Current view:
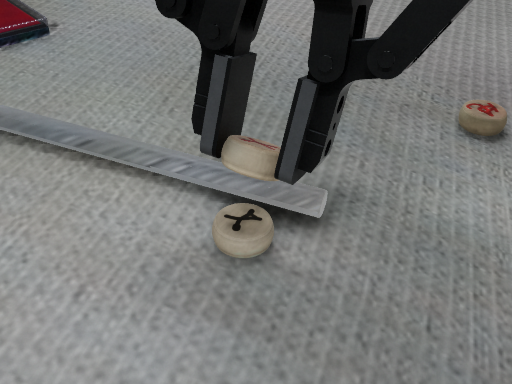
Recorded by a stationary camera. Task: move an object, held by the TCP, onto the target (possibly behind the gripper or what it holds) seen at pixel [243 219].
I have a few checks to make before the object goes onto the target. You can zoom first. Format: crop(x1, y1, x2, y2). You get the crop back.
crop(200, 110, 350, 260)
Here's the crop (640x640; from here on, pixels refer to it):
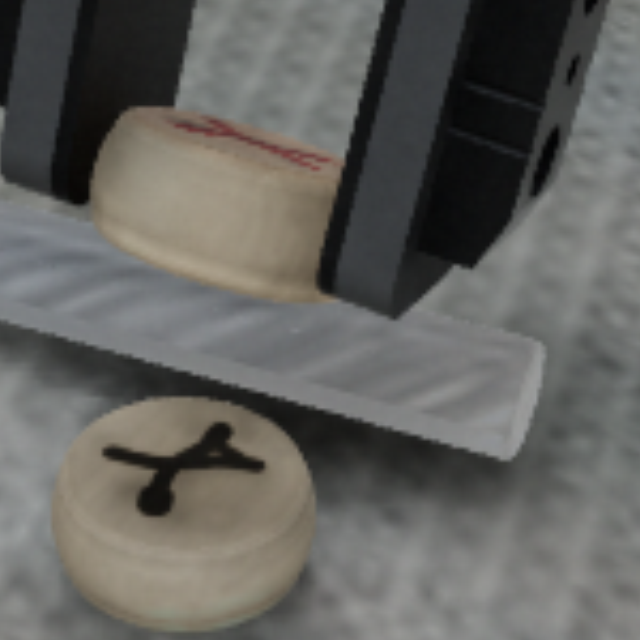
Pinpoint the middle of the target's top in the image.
(184, 466)
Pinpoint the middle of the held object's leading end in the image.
(217, 264)
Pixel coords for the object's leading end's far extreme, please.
(205, 235)
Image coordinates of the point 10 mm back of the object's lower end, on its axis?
(249, 155)
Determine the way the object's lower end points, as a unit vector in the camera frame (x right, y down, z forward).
[-0.27, 0.94, 0.22]
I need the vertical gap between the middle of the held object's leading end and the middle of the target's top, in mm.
24 mm
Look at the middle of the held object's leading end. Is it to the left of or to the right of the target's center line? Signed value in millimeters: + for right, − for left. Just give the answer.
2
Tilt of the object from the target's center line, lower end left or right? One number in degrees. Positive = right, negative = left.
-14
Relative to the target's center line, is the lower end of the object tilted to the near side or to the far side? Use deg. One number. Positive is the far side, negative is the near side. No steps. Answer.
-24
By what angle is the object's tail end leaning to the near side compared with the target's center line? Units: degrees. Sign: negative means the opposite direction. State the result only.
-24
